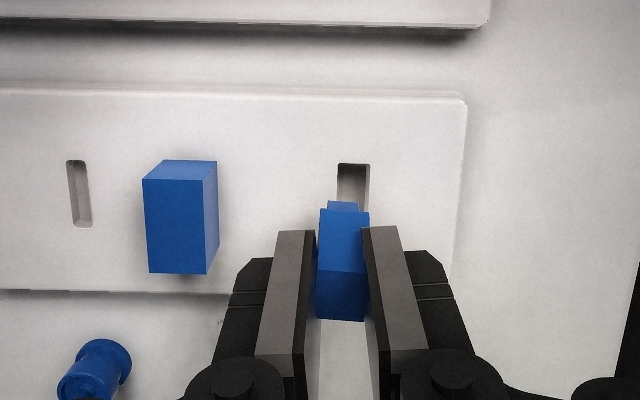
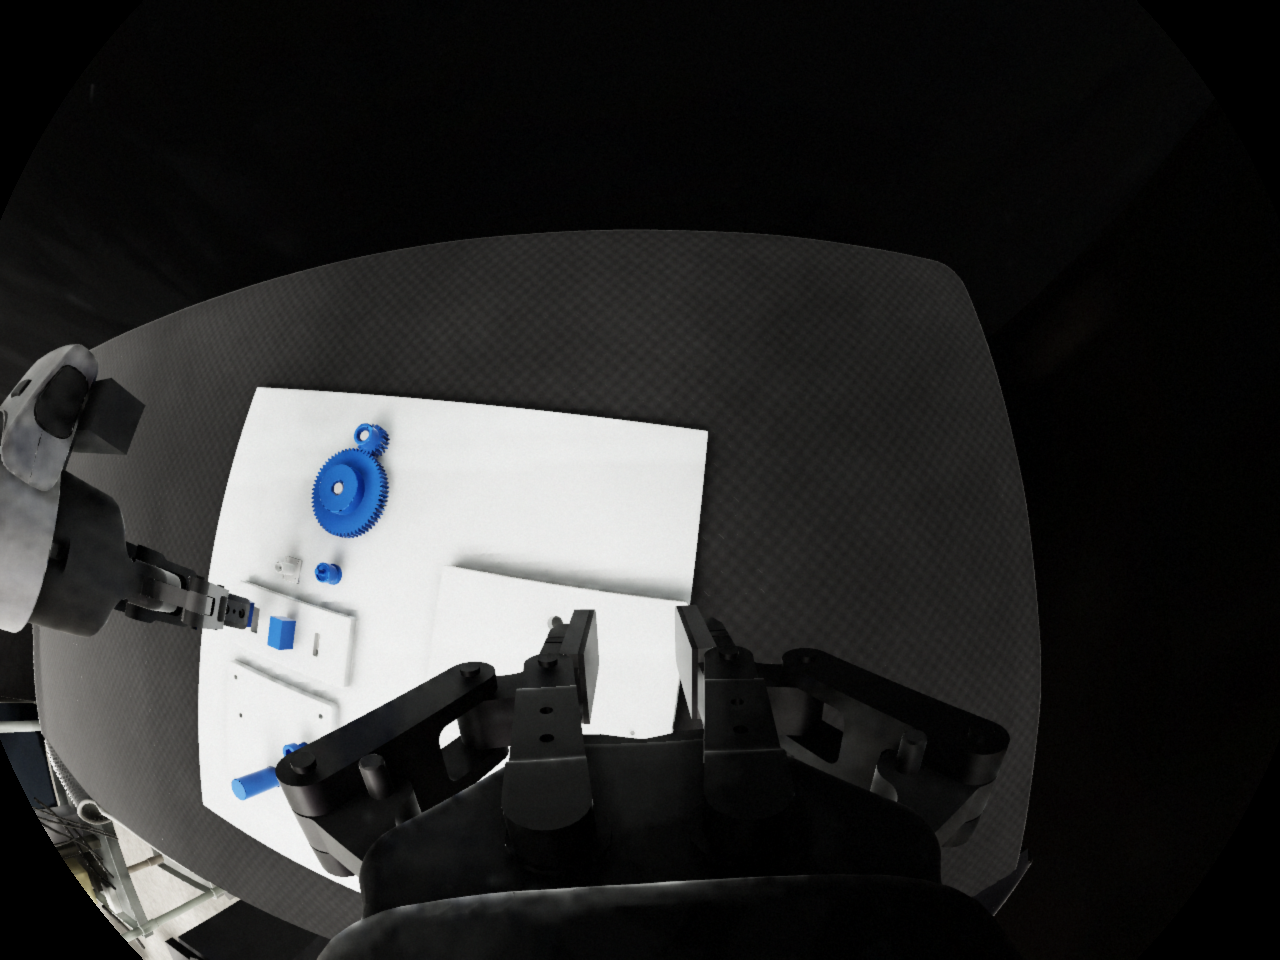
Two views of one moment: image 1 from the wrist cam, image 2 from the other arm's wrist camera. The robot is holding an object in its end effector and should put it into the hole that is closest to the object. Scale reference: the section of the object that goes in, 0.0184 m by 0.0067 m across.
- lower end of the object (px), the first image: (339, 240)
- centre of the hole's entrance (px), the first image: (352, 203)
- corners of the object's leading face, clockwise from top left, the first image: (327, 200), (358, 202), (350, 279), (320, 277)
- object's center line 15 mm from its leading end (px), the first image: (340, 270)
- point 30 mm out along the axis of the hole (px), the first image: (360, 256)
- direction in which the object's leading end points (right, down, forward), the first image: [0.02, -0.31, 0.95]
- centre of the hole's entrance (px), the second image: (254, 619)
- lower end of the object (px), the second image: (249, 613)
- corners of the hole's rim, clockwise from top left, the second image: (253, 606), (259, 608), (256, 633), (250, 631)
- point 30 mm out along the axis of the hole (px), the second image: (227, 618)
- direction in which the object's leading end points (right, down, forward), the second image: [-0.03, 0.25, 0.97]
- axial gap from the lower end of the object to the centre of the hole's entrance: 9.9 mm
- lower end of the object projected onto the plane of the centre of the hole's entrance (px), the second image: (258, 614)
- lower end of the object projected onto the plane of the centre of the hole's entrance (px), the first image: (338, 224)

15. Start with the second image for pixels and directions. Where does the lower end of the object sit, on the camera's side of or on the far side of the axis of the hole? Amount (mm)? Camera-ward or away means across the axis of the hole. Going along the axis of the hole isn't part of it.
4.4 mm to the camera's side

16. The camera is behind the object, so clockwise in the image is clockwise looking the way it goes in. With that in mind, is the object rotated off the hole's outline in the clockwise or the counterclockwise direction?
It's rotated off in the clockwise direction.

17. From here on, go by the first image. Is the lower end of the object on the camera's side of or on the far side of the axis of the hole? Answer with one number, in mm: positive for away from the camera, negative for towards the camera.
4.9

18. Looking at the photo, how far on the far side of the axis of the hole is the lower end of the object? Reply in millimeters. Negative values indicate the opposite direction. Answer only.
4.9
